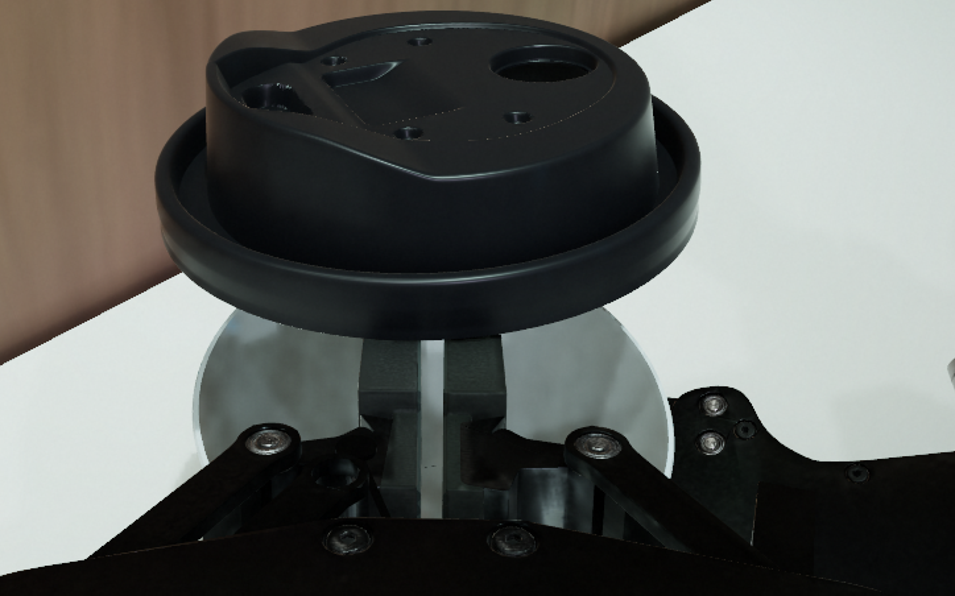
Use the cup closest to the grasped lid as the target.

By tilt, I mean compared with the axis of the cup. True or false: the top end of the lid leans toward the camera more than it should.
False

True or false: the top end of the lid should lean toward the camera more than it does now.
True

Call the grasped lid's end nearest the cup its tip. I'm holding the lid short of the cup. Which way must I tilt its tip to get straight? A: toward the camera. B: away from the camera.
B

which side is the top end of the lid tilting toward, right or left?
left

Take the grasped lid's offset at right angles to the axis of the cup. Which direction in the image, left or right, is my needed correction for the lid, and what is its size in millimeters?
Right, 6 mm

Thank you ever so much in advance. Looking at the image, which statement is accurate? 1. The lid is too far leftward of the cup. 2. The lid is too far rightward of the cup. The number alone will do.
1

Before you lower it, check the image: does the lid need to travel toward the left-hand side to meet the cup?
No

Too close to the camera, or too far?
Too far.

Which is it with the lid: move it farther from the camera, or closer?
Move it closer to the camera, 10 mm.

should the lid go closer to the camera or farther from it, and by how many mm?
closer to the camera, 10 mm
